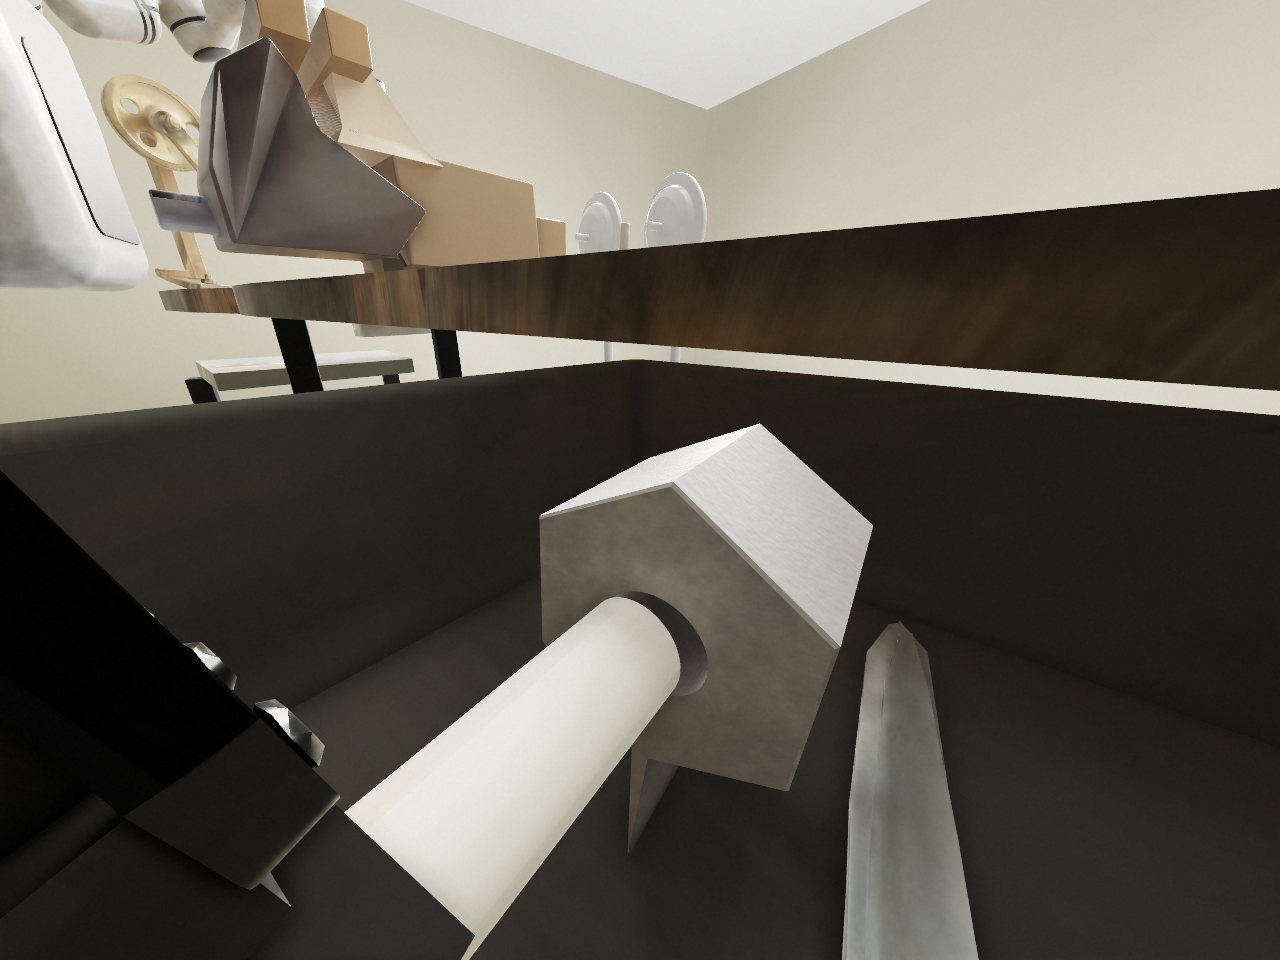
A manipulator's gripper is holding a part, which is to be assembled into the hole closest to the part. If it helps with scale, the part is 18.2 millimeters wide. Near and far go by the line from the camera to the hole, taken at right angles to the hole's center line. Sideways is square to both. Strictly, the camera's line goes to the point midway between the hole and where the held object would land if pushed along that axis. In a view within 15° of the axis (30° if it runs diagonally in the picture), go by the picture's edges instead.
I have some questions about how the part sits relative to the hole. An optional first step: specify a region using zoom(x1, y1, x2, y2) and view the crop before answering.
zoom(250, 420, 790, 960)
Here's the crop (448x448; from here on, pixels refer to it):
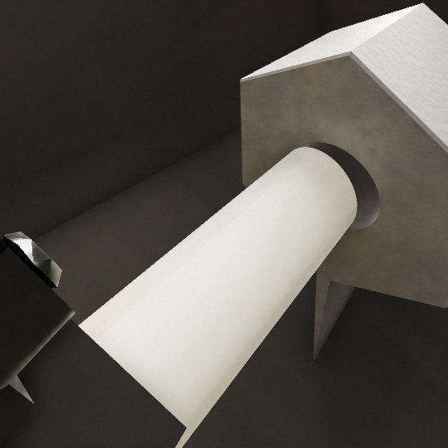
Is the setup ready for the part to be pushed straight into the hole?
Not yet. Swing the part's tail end 2° to the right, pivoting on its leading end. Shift the part 2.0 mm to the right and 1.4 mm away from the viewer. Then slide it straight in.
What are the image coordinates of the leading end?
(319, 187)
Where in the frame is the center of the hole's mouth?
(333, 186)
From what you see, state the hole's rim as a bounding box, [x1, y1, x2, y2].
[293, 142, 379, 229]
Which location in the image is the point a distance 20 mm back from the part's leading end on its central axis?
(247, 259)
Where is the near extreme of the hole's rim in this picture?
(357, 159)
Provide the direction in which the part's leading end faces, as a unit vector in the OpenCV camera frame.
[0.56, -0.27, 0.79]
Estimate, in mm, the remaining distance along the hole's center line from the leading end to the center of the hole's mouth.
4.0 mm
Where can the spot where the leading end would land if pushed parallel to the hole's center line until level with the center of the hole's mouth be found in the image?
(329, 175)
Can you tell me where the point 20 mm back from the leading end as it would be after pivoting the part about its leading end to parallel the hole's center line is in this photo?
(250, 265)
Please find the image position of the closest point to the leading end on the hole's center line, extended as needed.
(323, 198)
